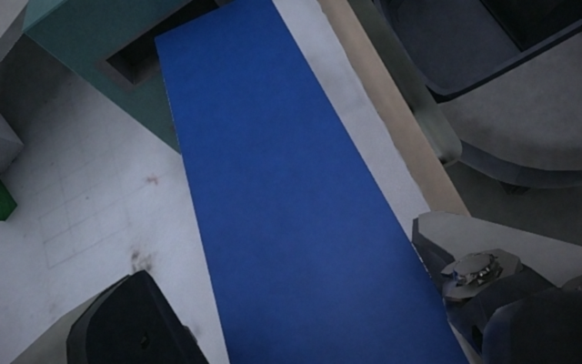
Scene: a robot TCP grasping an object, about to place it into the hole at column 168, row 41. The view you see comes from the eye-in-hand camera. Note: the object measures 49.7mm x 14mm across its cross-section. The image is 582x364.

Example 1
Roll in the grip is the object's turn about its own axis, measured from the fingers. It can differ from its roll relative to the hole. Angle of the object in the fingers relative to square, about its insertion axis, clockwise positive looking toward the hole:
+8°

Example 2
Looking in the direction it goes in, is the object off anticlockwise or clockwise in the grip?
clockwise

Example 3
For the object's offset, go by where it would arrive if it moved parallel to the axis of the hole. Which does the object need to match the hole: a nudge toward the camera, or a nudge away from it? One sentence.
It needs a nudge away from the camera.

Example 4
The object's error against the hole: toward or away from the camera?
Toward

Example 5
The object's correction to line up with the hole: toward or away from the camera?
Away

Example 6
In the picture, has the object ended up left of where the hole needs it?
No

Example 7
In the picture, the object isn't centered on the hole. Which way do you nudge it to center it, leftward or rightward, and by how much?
Leftward, 20.9 mm

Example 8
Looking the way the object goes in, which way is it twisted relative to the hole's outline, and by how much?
Clockwise, 11°

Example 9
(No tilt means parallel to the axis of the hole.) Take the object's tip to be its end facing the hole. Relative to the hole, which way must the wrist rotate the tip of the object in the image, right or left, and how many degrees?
Right, 3 degrees

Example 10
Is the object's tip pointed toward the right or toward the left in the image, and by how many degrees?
Toward the left, 3°

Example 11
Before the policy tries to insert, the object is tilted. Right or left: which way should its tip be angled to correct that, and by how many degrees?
Right, 3 degrees
